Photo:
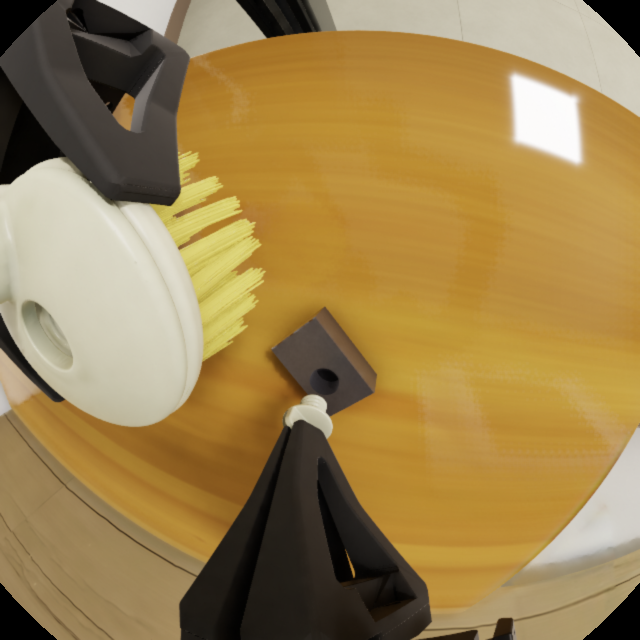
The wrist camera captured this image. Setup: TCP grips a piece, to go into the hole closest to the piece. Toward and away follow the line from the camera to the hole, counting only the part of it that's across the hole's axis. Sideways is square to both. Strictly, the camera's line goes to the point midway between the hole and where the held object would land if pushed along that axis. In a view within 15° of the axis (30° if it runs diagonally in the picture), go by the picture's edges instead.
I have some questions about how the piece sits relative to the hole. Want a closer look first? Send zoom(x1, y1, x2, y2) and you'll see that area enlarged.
zoom(270, 350, 370, 450)
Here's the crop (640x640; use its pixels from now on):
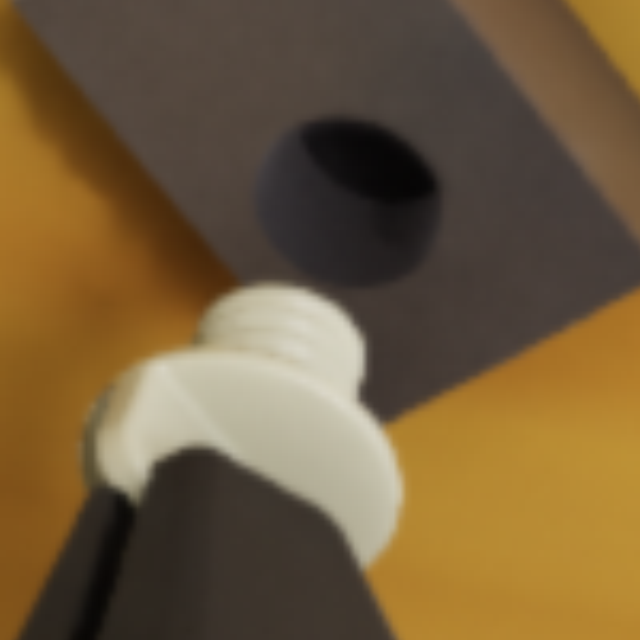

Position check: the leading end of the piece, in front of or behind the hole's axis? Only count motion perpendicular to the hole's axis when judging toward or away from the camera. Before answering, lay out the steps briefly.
Leading end at [284, 342], hole at [347, 204]
Gap along the axis ≈ 17.0 mm
Pushed straight in, it lands at [340, 224]
Its miss has a component of 20.4 px away from the viewer
Scale that way ≈ 11.05 px/mm
Offset = 20.4 / 11.05 = 1.8 mm
Final answer: behind
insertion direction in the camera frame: [0.23, -0.28, 0.93]
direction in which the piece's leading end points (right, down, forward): [0.16, -0.32, 0.93]
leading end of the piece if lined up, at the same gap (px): [291, 322]
